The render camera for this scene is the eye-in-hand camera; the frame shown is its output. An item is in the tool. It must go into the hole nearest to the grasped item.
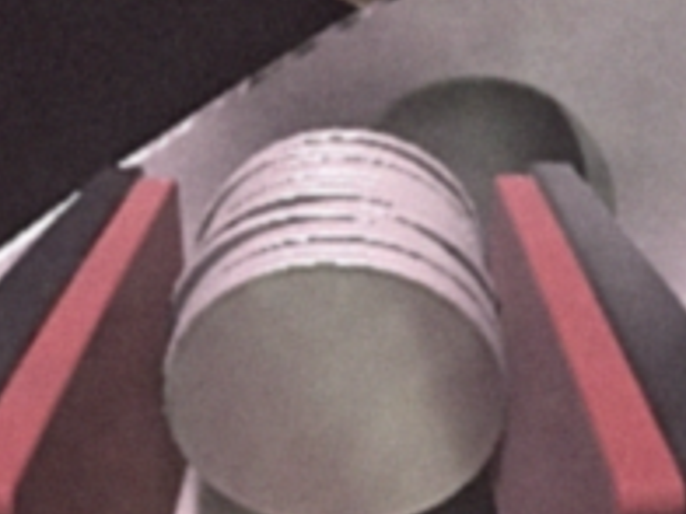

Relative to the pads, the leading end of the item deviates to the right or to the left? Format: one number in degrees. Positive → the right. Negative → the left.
1
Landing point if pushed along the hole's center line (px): (341, 236)
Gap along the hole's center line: 7.2 mm

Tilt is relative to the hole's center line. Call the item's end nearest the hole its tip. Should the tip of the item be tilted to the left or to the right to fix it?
The tip should be tilted to the left.

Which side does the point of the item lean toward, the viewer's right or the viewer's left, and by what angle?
The viewer's right, 3°

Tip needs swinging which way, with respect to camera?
Away from the camera.
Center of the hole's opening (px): (477, 216)
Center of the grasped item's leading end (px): (339, 258)
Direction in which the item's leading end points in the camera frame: [-0.01, -0.58, 0.82]
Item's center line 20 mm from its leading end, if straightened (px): (333, 344)
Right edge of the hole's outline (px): (616, 191)
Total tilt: 13 degrees
